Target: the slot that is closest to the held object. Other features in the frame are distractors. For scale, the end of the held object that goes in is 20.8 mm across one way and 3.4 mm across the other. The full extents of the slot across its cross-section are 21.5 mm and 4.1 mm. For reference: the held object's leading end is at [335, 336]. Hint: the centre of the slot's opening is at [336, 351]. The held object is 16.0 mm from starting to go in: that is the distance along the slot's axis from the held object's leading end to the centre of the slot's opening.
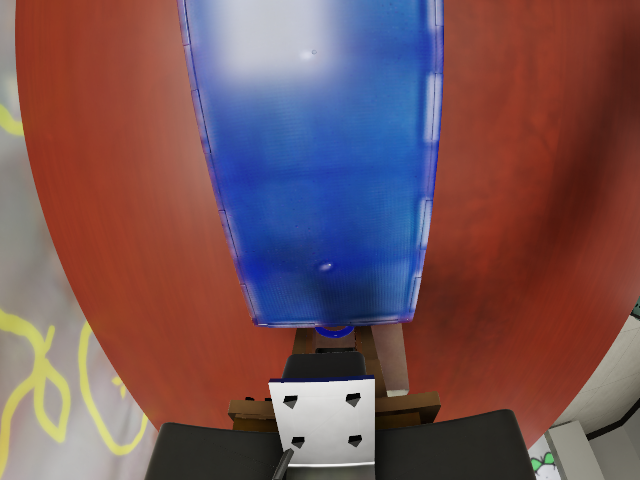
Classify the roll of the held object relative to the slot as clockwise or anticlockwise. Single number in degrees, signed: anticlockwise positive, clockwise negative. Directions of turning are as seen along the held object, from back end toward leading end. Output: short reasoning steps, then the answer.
Across its leading end, its midline runs from [325, 337] to [345, 336]
Matched to the slot, that would run from [325, 336] to [345, 336]
So it's rolled about 1° anticlockwise
=> 1
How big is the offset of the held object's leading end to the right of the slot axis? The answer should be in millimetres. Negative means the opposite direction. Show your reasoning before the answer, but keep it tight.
Leading end at [335, 336], slot at [336, 351]
Gap along the axis ≈ 16.0 mm
Pushed straight in, it lands at [336, 348]
Its miss has a component of 0.1 px to the left
Scale that way ≈ 1.72 px/mm
Offset = 0.1 / 1.72 = 0.1 mm
=> -0.1
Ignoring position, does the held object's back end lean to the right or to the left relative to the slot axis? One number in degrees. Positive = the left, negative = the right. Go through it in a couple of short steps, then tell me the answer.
Leading end at [335, 336]
50 mm back along its center line: [330, 266]
If it were straight, that would be at [330, 282]
The difference has a component of 1.5 px to the right
At about 2.38 px/mm, that's 1.5 / 2.38 = 0.6 mm
Its back end leans asin(0.6 / 50) = 1° that way, so its leading end points to the left
=> -1
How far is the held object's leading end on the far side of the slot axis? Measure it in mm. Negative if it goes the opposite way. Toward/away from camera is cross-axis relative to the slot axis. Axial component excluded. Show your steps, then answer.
Leading end at [335, 336], slot at [336, 351]
Gap along the axis ≈ 16.0 mm
Pushed straight in, it lands at [336, 348]
Its miss has a component of 2.6 px further from the camera
Scale that way ≈ 1.54 px/mm
Offset = 2.6 / 1.54 = 1.7 mm
=> 1.7
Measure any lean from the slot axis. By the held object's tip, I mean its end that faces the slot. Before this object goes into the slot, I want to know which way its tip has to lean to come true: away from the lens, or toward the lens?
Away from the lens
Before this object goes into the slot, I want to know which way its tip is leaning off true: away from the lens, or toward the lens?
Toward the lens
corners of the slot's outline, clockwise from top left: [318, 348], [354, 347], [355, 354], [317, 354]
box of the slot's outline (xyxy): [317, 347, 355, 354]
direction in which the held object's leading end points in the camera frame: [0.07, 0.81, 0.58]
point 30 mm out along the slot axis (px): [334, 327]
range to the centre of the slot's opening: 18.6 cm
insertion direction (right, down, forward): [0.08, 0.70, 0.71]
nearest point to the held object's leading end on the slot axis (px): [335, 339]
